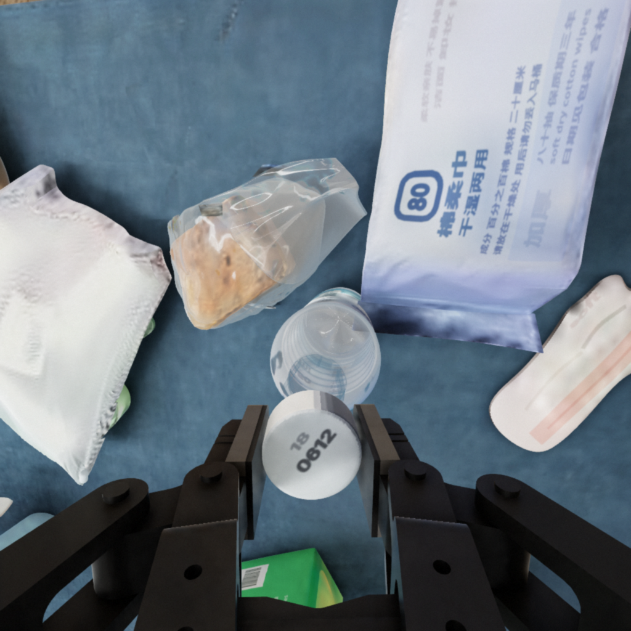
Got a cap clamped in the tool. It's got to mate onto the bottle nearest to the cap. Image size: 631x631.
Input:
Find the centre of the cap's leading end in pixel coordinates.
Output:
(311, 430)

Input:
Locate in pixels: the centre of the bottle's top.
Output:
(312, 394)

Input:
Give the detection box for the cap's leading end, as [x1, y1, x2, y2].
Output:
[267, 388, 355, 470]

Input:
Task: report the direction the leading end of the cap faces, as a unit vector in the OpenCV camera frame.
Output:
[-0.02, -0.19, 0.98]

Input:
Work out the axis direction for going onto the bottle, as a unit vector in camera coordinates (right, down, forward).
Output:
[0.14, -0.19, 0.97]

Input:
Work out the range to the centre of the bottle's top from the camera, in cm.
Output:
14.7 cm

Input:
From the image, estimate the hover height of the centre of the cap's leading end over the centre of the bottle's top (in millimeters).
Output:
21.4 mm

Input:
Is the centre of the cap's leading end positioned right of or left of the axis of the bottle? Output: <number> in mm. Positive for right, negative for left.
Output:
+3.8

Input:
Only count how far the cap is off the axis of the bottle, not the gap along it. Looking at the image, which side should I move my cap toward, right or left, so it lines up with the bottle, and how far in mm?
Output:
Left, 3.8 mm

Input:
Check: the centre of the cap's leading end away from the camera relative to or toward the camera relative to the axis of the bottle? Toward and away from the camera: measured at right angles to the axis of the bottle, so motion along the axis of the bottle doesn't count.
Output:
away

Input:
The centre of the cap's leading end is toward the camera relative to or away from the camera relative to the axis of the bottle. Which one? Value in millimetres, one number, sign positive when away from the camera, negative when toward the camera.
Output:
+2.8

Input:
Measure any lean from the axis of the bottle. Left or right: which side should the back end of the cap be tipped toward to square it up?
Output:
Left

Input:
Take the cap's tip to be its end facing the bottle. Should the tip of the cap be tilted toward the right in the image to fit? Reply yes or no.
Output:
yes
